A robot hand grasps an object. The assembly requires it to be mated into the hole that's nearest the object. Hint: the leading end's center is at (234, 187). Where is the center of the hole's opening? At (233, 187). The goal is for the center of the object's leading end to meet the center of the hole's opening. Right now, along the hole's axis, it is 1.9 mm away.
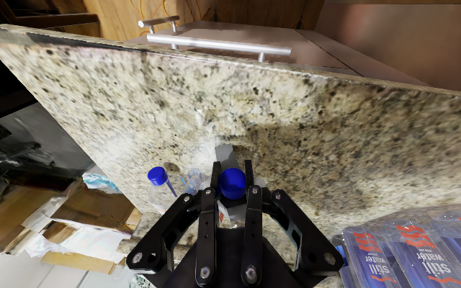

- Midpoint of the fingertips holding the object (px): (232, 167)
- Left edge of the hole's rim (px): (219, 189)
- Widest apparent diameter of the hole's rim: 28 px
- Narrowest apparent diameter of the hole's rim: 25 px
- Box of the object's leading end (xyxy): [221, 176, 246, 199]
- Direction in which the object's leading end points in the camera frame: [0.11, 0.71, 0.70]
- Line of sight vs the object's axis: 29 deg
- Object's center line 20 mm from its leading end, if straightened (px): (232, 177)
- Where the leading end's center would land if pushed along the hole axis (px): (234, 188)
